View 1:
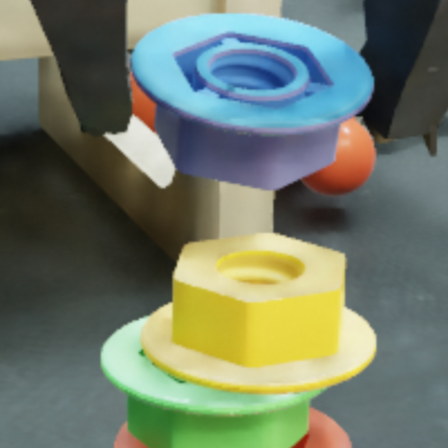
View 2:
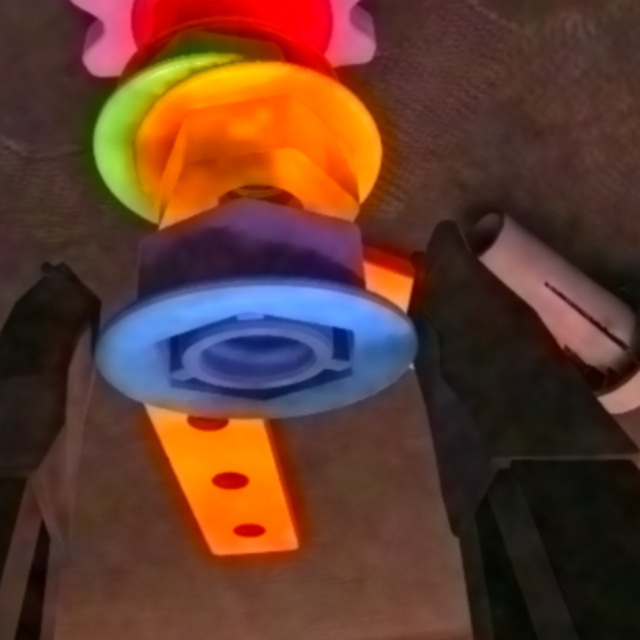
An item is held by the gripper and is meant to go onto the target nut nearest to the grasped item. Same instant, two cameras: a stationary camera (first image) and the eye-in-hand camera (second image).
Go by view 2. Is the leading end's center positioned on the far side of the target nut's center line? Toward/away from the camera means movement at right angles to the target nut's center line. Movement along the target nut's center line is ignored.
No
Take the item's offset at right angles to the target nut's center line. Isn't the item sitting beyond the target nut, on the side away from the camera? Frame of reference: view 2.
No
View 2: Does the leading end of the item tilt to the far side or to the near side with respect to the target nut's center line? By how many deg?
Near side, 11.2 degrees
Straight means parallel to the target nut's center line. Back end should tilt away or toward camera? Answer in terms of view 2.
toward
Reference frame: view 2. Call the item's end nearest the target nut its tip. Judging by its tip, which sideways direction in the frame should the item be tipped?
Right
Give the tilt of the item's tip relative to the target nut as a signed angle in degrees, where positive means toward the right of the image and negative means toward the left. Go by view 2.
-1.7°
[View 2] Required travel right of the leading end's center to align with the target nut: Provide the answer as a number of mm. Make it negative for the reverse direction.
+0.6
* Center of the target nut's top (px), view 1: (260, 265)
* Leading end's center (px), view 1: (243, 143)
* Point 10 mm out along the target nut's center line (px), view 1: (262, 200)
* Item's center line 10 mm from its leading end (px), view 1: (250, 82)
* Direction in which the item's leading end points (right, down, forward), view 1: [-0.09, 0.84, 0.54]
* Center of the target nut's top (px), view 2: (257, 220)
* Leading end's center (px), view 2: (253, 261)
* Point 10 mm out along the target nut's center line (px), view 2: (258, 279)
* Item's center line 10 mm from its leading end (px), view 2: (256, 342)
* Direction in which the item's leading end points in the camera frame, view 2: [-0.03, -0.85, 0.52]
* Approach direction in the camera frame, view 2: [0.00, -0.74, 0.68]
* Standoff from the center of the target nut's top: 15.3 mm
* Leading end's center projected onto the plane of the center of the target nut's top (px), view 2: (252, 167)
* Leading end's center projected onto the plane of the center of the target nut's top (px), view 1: (240, 241)
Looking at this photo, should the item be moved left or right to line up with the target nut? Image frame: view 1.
It should be moved right.
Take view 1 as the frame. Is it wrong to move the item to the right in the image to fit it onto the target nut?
No
